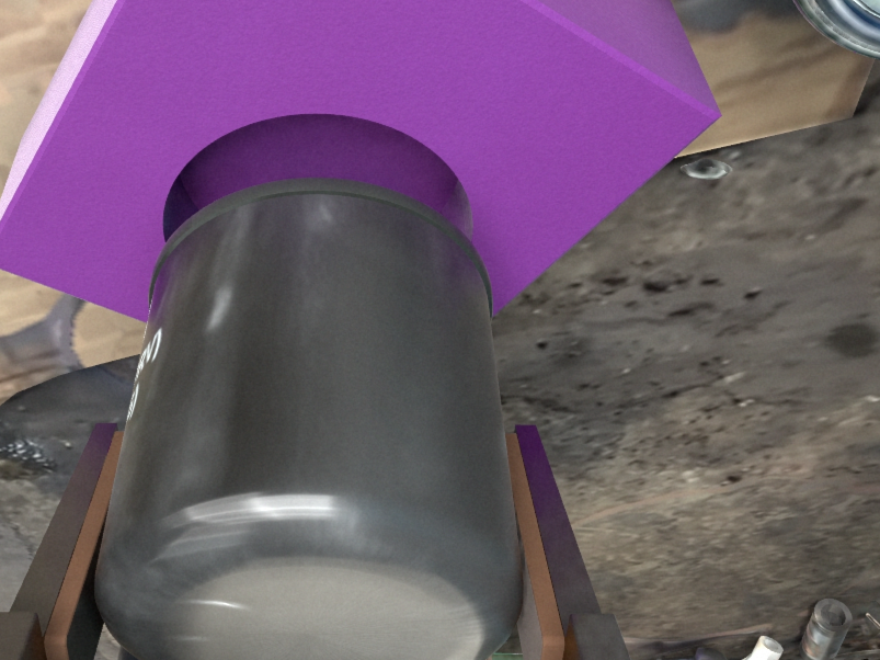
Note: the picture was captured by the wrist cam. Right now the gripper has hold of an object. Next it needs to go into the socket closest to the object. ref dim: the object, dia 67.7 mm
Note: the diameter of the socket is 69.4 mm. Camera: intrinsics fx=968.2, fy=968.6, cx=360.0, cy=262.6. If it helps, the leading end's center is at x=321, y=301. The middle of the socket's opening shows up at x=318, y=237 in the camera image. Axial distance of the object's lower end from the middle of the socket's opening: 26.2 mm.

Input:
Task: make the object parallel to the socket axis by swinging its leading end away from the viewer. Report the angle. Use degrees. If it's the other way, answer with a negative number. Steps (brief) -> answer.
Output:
Leading end at x=321, y=301
50 mm back along its center line: x=313, y=524
If it were straight, that would be at x=319, y=527
The difference has a component of 3.6 px toward the viewer
At about 3.0 px/mm, that's 3.6 / 3.0 = 1.2 mm
Its back end leans asin(1.2 / 50) = 1° that way, so its leading end points away from the viewer
So: -1
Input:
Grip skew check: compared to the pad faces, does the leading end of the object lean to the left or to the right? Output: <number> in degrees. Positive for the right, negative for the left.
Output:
0
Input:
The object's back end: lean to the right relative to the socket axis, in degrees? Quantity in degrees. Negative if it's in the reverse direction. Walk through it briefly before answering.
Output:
Leading end at x=321, y=301
50 mm back along its center line: x=313, y=524
If it were straight, that would be at x=319, y=527
The difference has a component of 6.0 px to the left
At about 6.07 px/mm, that's 6.0 / 6.07 = 1.0 mm
Its back end leans asin(1.0 / 50) = 1° that way, so its leading end points to the right
So: -1
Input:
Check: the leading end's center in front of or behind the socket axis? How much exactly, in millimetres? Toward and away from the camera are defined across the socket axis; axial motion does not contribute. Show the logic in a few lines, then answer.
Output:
Leading end at x=321, y=301, socket at x=318, y=237
Gap along the axis ≈ 26.2 mm
Pushed straight in, it lands at x=323, y=211
Its miss has a component of 25.5 px toward the viewer
Scale that way ≈ 3.23 px/mm
Offset = 25.5 / 3.23 = 7.9 mm
So: In front, 7.9 mm
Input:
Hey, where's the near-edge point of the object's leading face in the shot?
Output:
x=324, y=172
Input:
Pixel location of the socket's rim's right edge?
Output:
x=471, y=239
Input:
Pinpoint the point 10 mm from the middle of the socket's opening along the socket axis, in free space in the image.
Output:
x=318, y=269
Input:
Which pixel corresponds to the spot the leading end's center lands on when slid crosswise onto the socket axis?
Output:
x=317, y=326
